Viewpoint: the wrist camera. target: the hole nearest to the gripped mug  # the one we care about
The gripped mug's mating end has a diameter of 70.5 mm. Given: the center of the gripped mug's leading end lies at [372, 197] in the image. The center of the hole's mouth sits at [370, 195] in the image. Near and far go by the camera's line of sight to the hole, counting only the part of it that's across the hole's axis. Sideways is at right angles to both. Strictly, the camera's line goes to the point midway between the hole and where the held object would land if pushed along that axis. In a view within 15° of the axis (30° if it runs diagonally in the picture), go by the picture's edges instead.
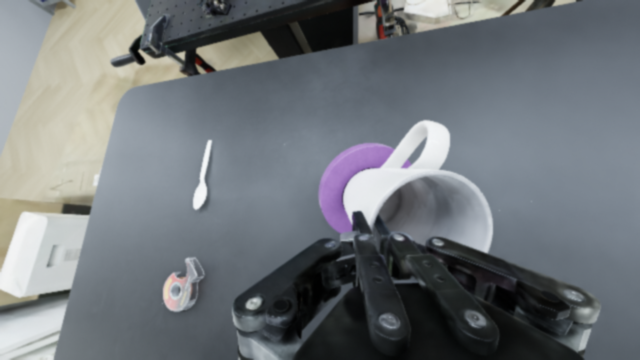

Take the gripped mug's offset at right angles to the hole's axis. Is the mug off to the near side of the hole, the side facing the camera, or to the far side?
near
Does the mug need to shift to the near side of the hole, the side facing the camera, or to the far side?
far
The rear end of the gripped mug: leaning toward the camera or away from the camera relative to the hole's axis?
Toward
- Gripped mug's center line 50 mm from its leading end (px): [387, 207]
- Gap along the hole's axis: 12.0 mm
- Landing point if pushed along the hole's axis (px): [368, 193]
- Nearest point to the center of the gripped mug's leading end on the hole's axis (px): [374, 199]
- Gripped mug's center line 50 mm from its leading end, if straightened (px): [391, 218]
